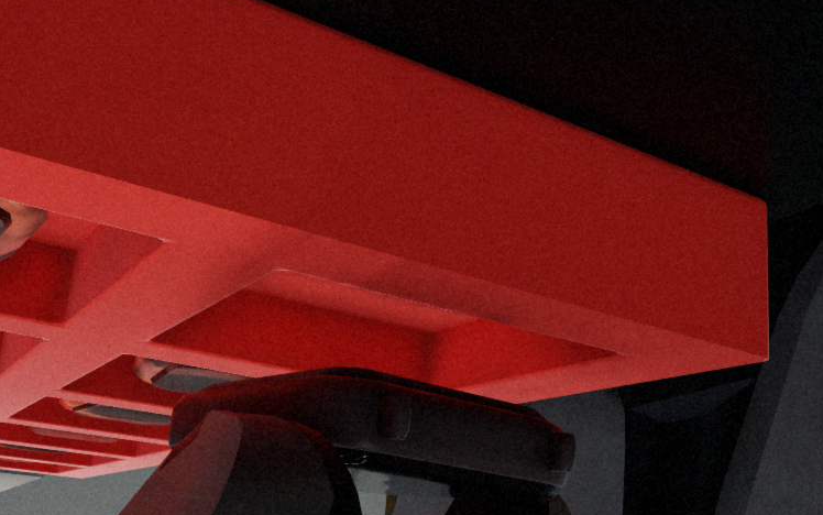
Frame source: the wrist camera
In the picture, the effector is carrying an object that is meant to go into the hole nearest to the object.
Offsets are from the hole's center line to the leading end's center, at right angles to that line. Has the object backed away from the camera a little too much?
No

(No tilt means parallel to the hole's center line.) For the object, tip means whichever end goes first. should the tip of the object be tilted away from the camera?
yes

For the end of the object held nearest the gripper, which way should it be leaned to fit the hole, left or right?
right

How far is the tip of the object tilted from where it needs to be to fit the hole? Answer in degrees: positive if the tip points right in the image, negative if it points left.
+2°

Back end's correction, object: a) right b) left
a
